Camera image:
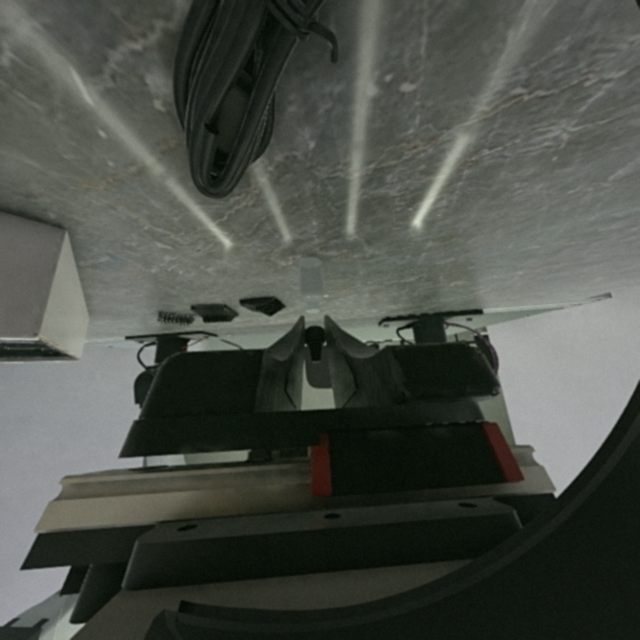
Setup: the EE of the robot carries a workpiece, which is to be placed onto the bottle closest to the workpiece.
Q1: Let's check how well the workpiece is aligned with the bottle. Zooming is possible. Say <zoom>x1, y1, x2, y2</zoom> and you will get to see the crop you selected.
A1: <zoom>250, 280, 350, 380</zoom>
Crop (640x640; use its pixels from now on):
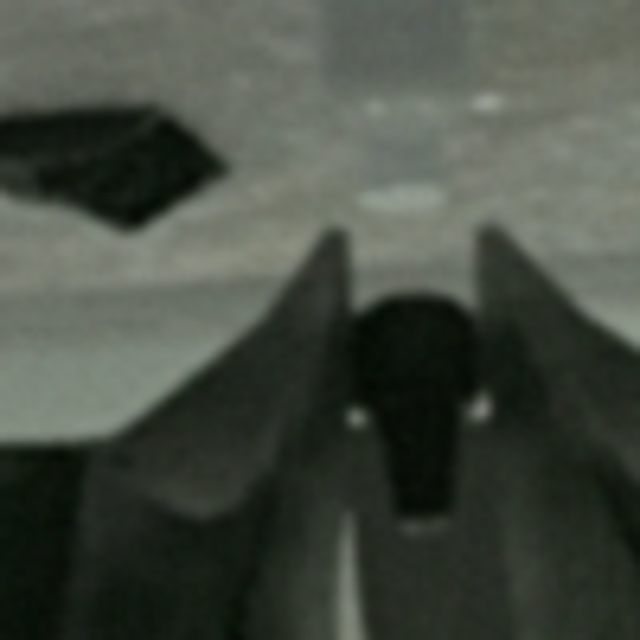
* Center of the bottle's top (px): (404, 200)
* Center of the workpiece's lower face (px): (412, 322)
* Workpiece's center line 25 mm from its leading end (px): (424, 520)
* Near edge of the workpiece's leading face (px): (410, 289)
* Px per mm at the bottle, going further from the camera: 2.1
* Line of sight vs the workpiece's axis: 61°
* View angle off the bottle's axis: 75°
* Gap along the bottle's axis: 16 mm
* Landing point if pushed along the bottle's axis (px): (405, 191)
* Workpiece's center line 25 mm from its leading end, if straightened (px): (423, 534)
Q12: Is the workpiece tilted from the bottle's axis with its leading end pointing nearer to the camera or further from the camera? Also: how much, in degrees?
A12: Further, 20°
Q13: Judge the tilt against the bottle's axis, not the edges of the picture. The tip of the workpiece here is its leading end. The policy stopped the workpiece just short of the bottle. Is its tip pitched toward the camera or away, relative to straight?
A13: Its tip is pitched away from the camera.
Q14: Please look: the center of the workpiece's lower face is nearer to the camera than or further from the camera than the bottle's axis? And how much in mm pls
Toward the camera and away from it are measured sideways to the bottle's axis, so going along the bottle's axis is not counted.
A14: Unclear from this view: somewhere between 6 mm nearer and 7 mm further. I'd look again from closer, or from another side.
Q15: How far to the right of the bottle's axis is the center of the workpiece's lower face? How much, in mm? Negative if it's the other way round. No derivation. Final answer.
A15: 0
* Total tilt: 20°
